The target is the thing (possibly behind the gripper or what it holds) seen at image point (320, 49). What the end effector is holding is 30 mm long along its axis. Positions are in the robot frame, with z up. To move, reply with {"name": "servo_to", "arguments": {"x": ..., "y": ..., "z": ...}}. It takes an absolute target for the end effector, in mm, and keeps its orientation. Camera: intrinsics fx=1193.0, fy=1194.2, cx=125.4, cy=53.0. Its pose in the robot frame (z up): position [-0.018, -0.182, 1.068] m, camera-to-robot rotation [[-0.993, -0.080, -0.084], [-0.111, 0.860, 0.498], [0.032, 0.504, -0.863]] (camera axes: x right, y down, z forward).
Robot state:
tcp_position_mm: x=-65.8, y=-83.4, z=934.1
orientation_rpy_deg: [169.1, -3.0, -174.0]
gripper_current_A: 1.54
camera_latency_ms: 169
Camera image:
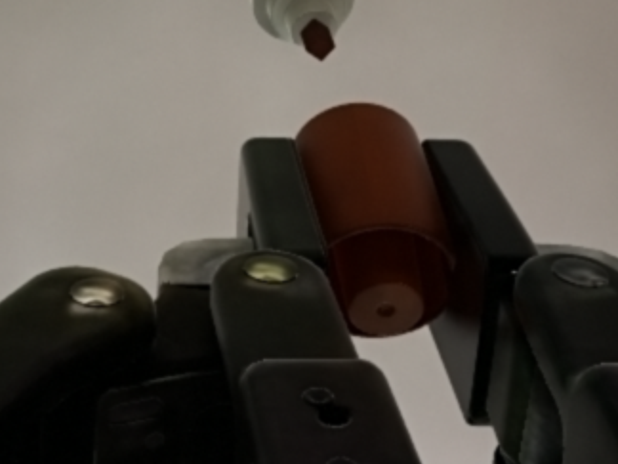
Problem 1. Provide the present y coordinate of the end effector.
-83.4 mm
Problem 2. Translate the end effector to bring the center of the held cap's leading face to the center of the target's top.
{"name": "servo_to", "arguments": {"x": -65.3, "y": -85.0, "z": 907.6}}
